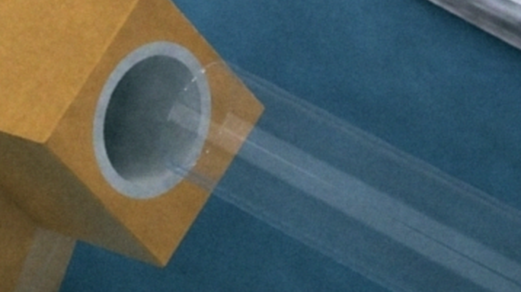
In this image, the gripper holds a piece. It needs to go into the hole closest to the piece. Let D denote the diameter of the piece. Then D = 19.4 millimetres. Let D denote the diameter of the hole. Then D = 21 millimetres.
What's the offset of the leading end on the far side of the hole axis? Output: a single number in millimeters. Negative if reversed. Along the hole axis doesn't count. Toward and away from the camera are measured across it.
3
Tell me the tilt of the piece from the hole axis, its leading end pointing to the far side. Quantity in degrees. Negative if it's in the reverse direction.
-17.0
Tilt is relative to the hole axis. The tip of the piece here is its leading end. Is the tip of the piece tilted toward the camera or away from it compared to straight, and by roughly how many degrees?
Toward the camera, 17.0°
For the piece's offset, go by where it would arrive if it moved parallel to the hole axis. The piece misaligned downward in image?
No
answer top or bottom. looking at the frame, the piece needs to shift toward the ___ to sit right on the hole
bottom
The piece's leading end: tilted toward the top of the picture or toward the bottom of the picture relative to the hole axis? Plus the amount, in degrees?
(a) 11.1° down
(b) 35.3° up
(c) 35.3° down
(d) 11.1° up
d
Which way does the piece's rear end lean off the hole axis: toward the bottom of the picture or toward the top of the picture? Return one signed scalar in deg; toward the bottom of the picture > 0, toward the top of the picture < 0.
11.1
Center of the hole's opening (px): (153, 120)
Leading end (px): (197, 114)
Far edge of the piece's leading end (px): (225, 119)
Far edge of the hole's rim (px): (197, 132)
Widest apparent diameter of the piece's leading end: 123 px
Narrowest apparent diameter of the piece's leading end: 56 px
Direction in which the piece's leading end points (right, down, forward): [-0.78, -0.41, 0.47]
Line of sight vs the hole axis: 44.8°
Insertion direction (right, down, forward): [-0.67, -0.18, 0.72]
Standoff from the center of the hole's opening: 6 mm
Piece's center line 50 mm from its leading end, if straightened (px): (436, 180)
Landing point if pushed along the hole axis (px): (172, 107)
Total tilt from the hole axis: 20.2°
